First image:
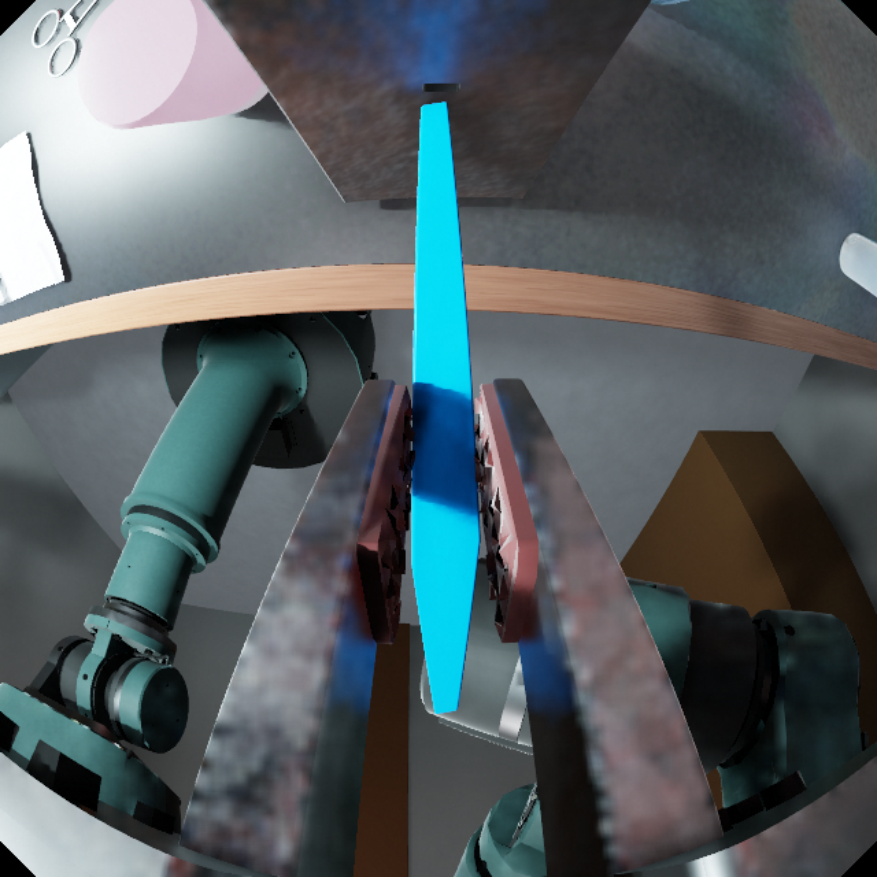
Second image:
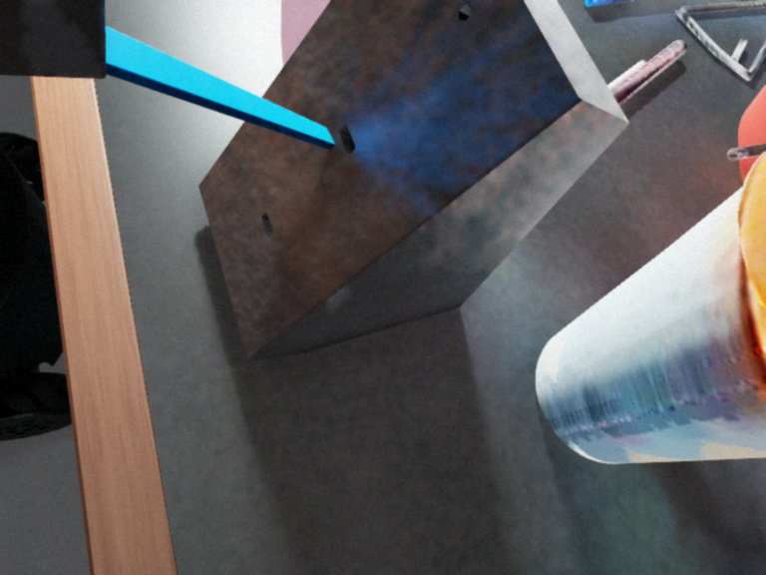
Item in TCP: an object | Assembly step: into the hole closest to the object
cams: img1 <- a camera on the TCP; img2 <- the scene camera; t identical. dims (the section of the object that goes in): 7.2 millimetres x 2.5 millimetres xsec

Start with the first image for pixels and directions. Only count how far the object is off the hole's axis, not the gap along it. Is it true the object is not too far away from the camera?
No
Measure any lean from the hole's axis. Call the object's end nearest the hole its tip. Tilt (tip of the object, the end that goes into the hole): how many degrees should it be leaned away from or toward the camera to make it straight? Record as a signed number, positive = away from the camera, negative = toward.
-10°
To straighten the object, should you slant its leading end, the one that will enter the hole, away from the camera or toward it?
toward
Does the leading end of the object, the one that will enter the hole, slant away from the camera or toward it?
away
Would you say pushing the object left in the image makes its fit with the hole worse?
Yes
